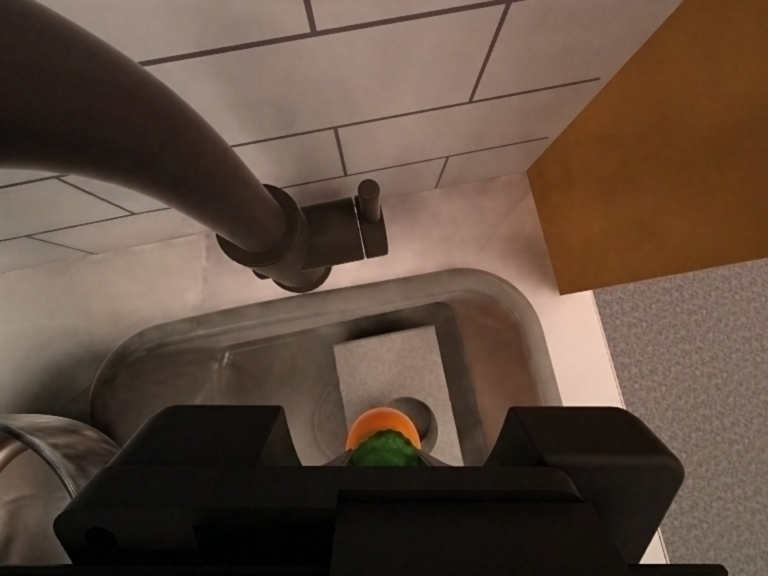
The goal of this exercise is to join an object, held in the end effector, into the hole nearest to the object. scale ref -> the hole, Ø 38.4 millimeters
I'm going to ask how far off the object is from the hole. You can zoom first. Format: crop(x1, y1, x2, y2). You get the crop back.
crop(330, 320, 520, 510)
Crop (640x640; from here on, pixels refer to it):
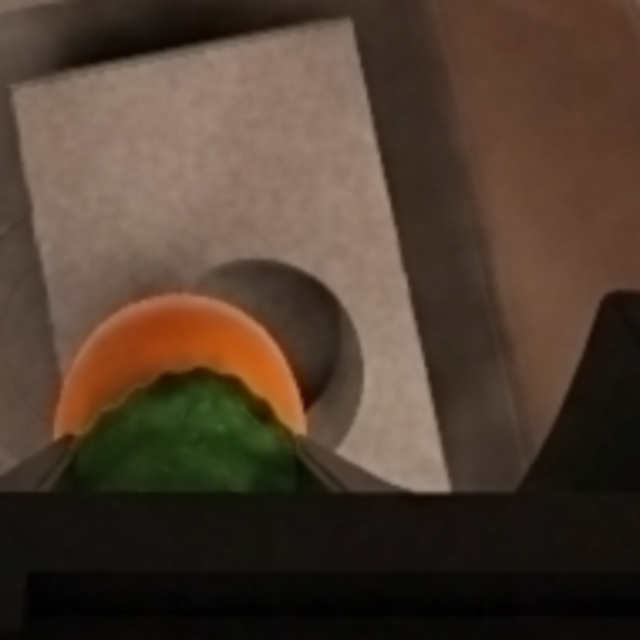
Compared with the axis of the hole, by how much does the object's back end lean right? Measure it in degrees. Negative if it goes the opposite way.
-0.2
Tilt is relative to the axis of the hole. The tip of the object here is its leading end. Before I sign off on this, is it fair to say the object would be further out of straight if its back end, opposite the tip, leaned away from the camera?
No
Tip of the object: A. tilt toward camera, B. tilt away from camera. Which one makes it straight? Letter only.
A
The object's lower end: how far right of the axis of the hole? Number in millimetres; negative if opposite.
-13.3
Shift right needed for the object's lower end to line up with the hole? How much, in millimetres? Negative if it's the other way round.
13.3
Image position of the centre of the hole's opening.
(255, 371)
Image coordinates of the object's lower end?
(180, 413)
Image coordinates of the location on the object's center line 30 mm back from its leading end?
(179, 479)
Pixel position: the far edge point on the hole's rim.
(271, 486)
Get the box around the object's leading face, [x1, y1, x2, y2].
[63, 293, 297, 541]
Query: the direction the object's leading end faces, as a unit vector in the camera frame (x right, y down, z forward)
[0.00, 0.18, 0.98]
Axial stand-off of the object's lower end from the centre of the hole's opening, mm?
19.7 mm
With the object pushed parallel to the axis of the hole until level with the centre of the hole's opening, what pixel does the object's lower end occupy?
(179, 374)
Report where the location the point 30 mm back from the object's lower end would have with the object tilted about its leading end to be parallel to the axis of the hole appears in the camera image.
(182, 493)
